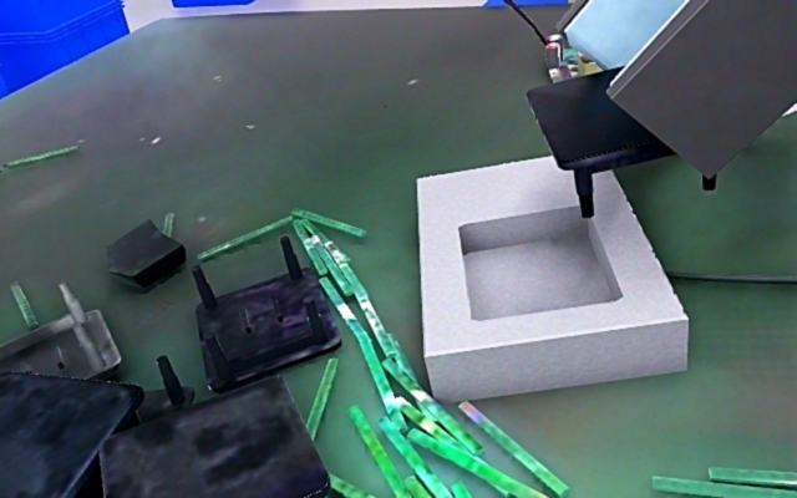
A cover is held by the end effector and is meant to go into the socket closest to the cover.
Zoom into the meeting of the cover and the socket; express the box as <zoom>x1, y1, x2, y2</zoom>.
<zoom>307, 0, 797, 490</zoom>
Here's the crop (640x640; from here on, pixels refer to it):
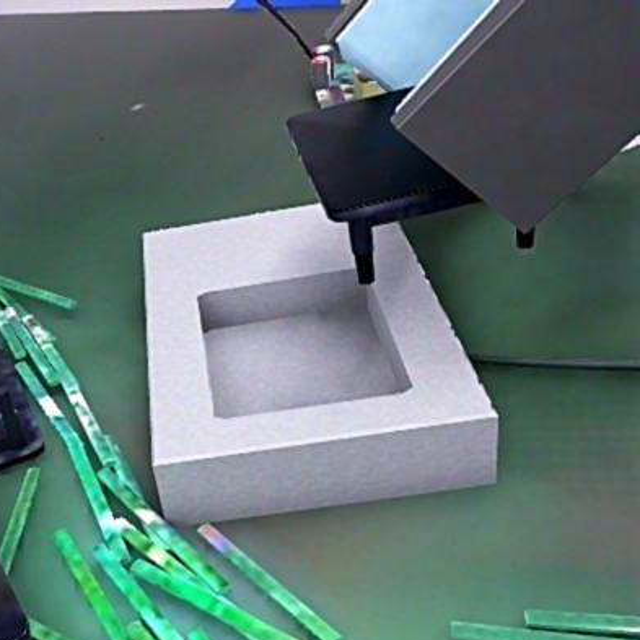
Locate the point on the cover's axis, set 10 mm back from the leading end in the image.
[412, 171]
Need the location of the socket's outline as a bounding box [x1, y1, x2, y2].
[196, 266, 416, 421]
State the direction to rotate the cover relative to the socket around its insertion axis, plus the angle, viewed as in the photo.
clockwise, 2°
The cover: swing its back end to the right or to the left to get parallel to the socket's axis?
Right
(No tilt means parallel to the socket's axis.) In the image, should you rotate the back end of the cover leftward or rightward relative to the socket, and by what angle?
Rightward, 3°
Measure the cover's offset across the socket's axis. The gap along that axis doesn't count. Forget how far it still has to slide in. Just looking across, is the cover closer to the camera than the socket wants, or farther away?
farther away
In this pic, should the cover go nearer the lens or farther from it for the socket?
Nearer
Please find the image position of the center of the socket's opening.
[294, 337]
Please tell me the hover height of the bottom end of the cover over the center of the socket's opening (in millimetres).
22.6
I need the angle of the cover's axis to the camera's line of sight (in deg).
60
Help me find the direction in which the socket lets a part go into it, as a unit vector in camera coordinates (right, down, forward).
[0.19, 0.82, 0.54]
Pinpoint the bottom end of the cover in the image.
[416, 217]
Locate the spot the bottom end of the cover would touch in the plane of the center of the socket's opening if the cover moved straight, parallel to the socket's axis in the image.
[419, 312]
